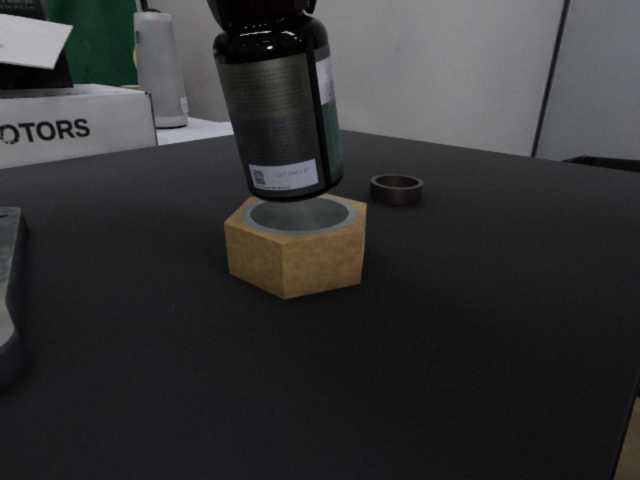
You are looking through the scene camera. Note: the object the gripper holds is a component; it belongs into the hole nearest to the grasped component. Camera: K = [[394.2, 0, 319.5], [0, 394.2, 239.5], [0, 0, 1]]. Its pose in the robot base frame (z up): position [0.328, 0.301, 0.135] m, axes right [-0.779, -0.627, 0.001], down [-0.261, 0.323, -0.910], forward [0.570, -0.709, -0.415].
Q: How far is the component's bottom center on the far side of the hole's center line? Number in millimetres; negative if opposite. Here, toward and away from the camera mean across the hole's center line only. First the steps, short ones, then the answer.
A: Bottom at (296, 183), hole at (299, 211)
Gap along the axis ≈ 22.2 mm
Pushed straight in, it lands at (297, 214)
Its miss has a component of 2.5 px towards the camera
Scale that way ≈ 0.51 px/mm
Offset = 2.5 / 0.51 = 4.9 mm
So: -4.9

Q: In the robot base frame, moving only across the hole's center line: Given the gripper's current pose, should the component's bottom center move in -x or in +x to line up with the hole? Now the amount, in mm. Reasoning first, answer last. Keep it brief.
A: Move right ≈ 1.4 mm, along [-0.74, -0.67, 0.00]
Move away from the camera ≈ 4.9 mm, along [0.67, -0.74, 0.00]
x: 1.4 × -0.74 + 4.9 × 0.67 = 2.2 mm
So: +x, 2.2 mm

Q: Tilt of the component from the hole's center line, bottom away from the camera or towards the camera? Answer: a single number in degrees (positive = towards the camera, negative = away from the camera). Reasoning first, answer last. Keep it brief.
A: If it were straight, the component would be seen about 74° from end-on
It's seen about 66° from end-on
Its tail end leans 74 - 66 = 8° towards the camera, so its bottom points away from the camera
So: -8

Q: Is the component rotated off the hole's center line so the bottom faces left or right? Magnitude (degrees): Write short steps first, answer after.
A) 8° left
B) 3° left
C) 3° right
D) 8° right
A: Bottom at (296, 183)
50 mm back along its center line: (282, 107)
If it were straight, that would be at (295, 103)
The difference has a component of 12.2 px left
At about 1.66 px/mm, that's 12.2 / 1.66 = 7.3 mm
Its tail end leans asin(7.3 / 50) = 8° that way, so its bottom points right
So: D

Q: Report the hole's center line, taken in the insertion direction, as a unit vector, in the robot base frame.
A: [0.00, 0.00, -1.00]

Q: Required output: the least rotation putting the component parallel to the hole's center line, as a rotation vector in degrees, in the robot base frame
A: [12, -1, 0]
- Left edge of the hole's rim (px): (250, 212)
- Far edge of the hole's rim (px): (299, 196)
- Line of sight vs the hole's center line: 70°
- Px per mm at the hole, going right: 1.4
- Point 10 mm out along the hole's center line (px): (299, 198)
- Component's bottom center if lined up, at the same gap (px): (299, 181)
